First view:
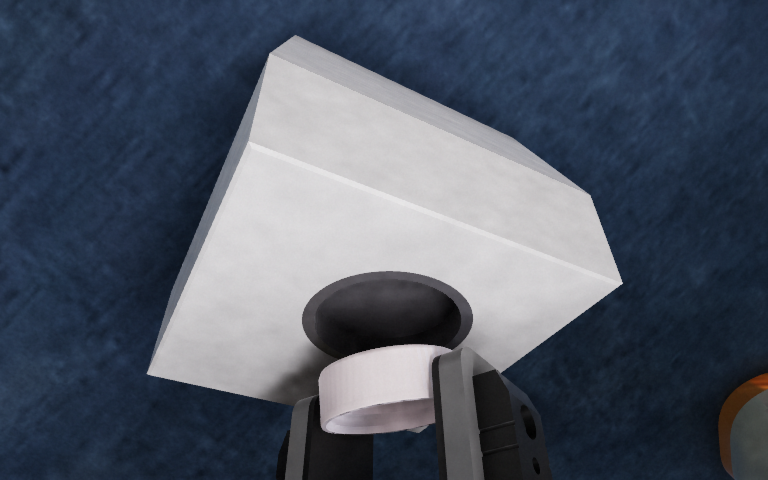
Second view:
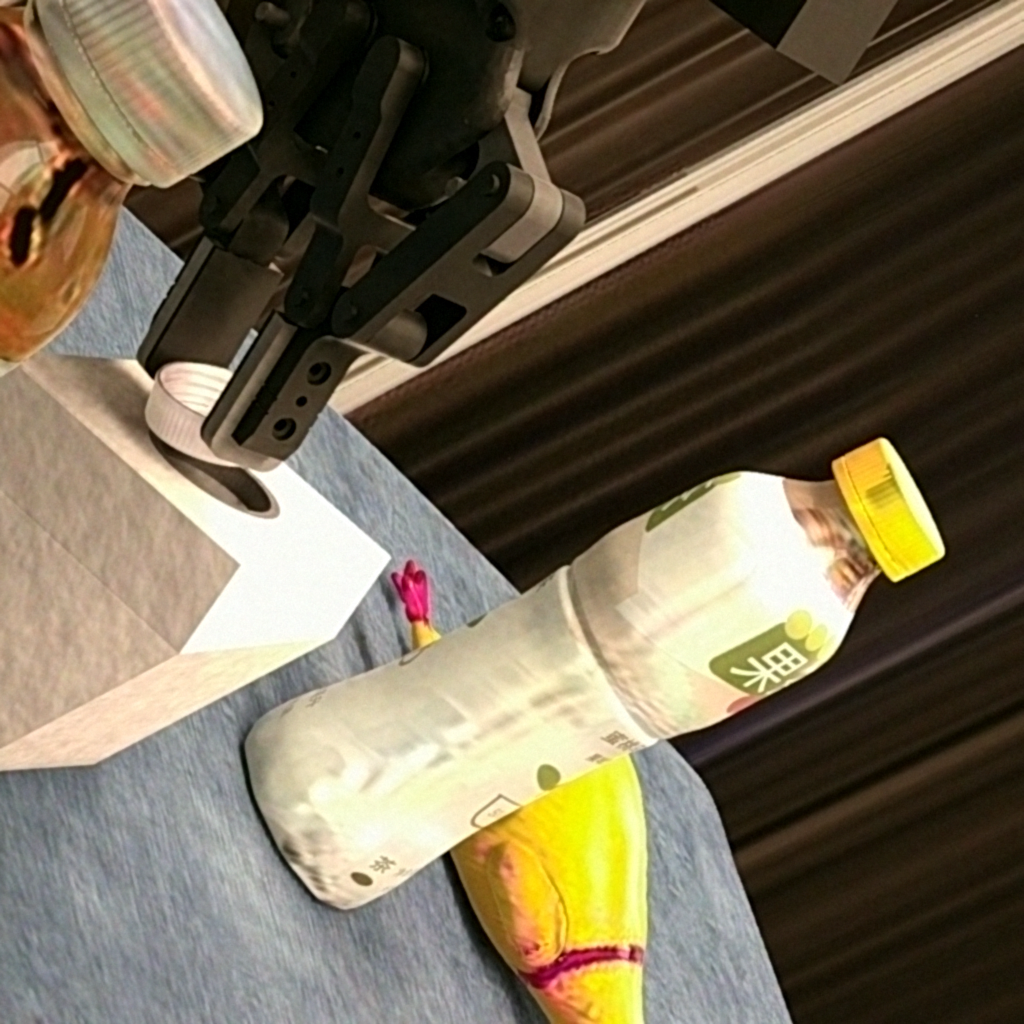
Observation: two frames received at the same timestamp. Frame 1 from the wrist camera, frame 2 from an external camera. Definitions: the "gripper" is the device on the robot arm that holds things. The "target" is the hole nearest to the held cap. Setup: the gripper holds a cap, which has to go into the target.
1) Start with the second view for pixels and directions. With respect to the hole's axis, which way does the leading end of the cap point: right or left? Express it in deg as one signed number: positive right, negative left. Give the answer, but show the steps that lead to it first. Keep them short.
Leading end at (205, 434)
10 mm back along its center line: (218, 399)
If it were straight, that would be at (227, 402)
The difference has a component of 9.0 px left
At about 4.12 px/mm, that's 9.0 / 4.12 = 2.2 mm
Its back end leans asin(2.2 / 10) = 13° that way, so its leading end points right
Final answer: 13
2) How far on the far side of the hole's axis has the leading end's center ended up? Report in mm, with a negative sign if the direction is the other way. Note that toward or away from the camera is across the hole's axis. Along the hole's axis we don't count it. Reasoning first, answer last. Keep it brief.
The second view: leading end at (205, 434), hole at (215, 471)
The first view: leading end at (388, 366), hole at (387, 324)
Let g be the gap along the axis, d the offset away from the second view's camera, and s the offset to the right in the second view
s ≈ -6.9 mm
In the second view it looks 6.2 mm out along the axis: 0.96 g + 0.29 d = 6.2
In the first view it looks 0.1 mm across the axis (right is positive): -1.0 d + 0.08 s = 0.1
Solving: g = 6.7 mm, d = -0.7 mm
Final answer: -0.7
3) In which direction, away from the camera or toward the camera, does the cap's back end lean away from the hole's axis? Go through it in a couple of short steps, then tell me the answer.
If it were straight, the cap would be seen about 74° from end-on
It's seen about 66° from end-on
Its back end leans 74 - 66 = 8° toward the camera, so its leading end points away from the camera
Final answer: Toward
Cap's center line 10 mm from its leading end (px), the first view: (395, 411)
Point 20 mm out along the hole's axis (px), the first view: (388, 408)
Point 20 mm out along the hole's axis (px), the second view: (259, 406)
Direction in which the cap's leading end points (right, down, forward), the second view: [-0.36, 0.85, 0.39]
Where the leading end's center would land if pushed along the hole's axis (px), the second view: (191, 456)
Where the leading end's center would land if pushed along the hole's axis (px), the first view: (388, 341)
